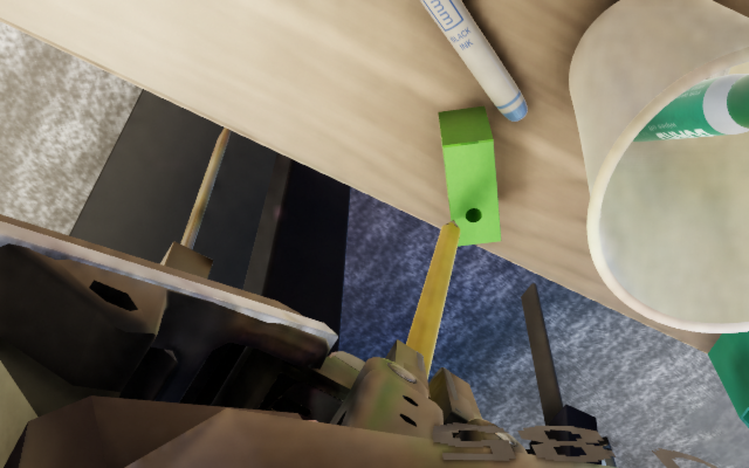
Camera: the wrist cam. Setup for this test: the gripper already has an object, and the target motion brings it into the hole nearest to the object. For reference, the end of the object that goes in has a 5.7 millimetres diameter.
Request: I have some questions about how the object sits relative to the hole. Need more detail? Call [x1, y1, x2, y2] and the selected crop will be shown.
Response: [380, 170, 500, 290]
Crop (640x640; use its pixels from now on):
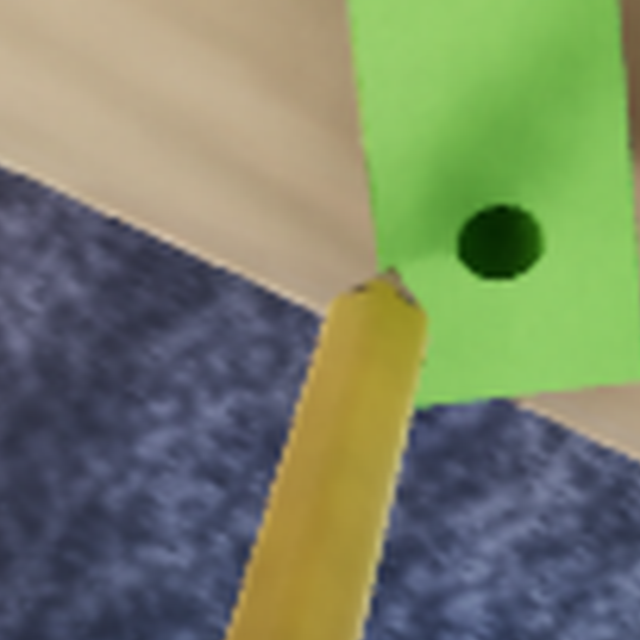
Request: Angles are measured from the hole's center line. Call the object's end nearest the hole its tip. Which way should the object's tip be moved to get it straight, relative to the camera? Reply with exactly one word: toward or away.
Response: toward
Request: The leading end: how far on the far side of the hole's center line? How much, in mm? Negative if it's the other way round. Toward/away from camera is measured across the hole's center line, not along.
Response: 0.3
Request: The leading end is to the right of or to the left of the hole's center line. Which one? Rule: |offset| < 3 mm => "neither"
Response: left
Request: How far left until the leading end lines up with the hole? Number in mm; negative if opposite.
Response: -7.8
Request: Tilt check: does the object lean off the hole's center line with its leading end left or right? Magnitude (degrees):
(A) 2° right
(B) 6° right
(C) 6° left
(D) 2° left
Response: B
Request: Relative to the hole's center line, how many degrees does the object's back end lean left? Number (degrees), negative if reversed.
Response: 6
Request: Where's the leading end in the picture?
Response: (393, 270)
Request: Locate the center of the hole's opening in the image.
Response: (500, 243)
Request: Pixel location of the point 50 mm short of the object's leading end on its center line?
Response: (333, 491)
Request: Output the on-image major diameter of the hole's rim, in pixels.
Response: 89 px
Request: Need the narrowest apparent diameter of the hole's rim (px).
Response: 74 px
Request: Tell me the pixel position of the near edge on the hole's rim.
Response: (494, 205)
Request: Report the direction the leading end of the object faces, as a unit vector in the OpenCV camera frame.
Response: [0.16, -0.29, 0.94]
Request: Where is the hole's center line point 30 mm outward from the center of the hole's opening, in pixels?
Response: (542, 476)
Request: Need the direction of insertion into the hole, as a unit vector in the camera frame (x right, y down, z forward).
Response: [0.01, -0.53, 0.85]
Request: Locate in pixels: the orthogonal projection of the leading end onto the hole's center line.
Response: (501, 249)
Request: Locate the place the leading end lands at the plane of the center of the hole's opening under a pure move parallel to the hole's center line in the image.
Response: (392, 263)
